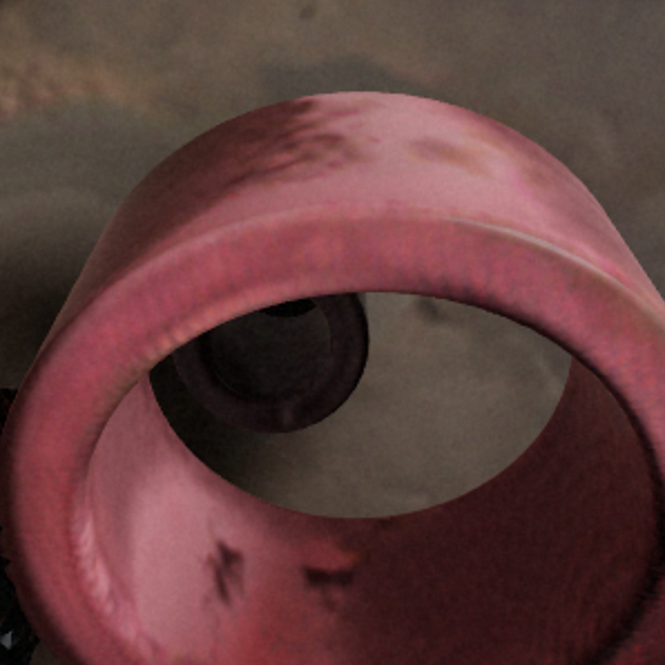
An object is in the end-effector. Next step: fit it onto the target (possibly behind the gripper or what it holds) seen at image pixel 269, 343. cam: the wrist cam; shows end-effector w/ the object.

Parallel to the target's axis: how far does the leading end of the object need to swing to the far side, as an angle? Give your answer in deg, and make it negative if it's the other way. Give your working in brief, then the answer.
If it were straight, the object would be seen about 25° from end-on
It's seen about 37° from end-on
Its rear end leans 37 - 25 = 12° to the far side, so its leading end points to the near side
So: 12
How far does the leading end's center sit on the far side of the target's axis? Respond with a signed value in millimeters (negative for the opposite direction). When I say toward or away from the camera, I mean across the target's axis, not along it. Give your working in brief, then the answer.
Leading end at [358, 350], target at [269, 343]
Gap along the axis ≈ 9.4 mm
Pushed straight on, it lands at [356, 319]
Its miss has a component of 30.7 px to the near side
Scale that way ≈ 6.87 px/mm
Offset = 30.7 / 6.87 = 4.5 mm
So: -4.5
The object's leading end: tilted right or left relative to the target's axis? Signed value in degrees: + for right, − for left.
-1
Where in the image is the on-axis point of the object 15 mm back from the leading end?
[361, 435]
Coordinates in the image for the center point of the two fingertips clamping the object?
[361, 431]
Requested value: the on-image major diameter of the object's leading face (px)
556
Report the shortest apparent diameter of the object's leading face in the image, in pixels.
469
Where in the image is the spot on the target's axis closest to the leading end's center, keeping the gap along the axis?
[263, 376]
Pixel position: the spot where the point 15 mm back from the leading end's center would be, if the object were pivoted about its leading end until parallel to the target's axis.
[360, 412]
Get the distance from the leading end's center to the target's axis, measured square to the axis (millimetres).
12.6
